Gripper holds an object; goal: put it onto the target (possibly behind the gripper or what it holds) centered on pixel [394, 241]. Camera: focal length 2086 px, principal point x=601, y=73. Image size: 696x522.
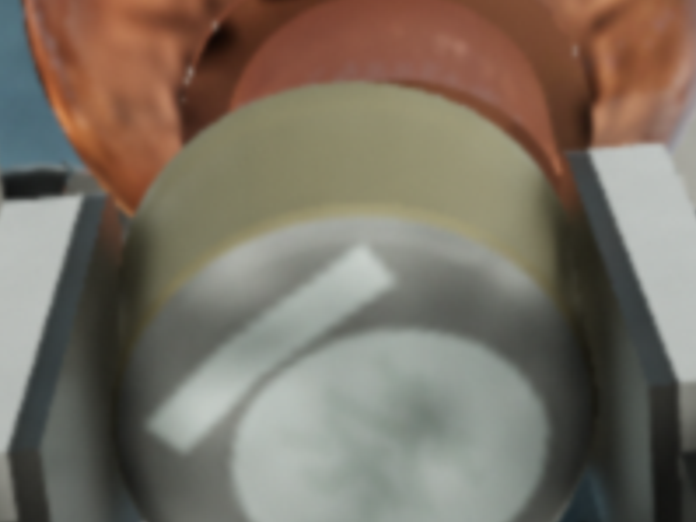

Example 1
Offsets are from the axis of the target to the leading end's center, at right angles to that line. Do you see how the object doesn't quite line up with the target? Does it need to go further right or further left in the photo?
It needs to go further right.
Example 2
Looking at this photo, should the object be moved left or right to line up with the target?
It should be moved right.
